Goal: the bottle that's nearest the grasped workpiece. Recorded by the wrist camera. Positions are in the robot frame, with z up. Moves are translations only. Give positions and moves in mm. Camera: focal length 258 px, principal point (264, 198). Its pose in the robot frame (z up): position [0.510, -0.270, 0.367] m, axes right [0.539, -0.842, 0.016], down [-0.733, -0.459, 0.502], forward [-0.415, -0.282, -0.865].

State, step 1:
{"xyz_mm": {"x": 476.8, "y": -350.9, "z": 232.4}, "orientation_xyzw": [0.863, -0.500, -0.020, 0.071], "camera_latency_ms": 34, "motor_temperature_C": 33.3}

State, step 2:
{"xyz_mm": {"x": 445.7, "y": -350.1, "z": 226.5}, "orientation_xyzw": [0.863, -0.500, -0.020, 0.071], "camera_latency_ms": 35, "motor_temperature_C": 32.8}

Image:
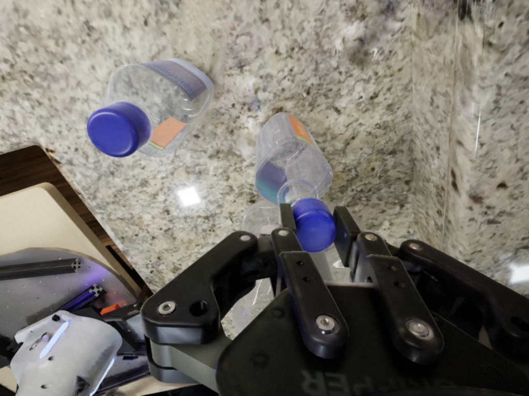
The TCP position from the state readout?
{"x": 445.7, "y": -350.1, "z": 226.5}
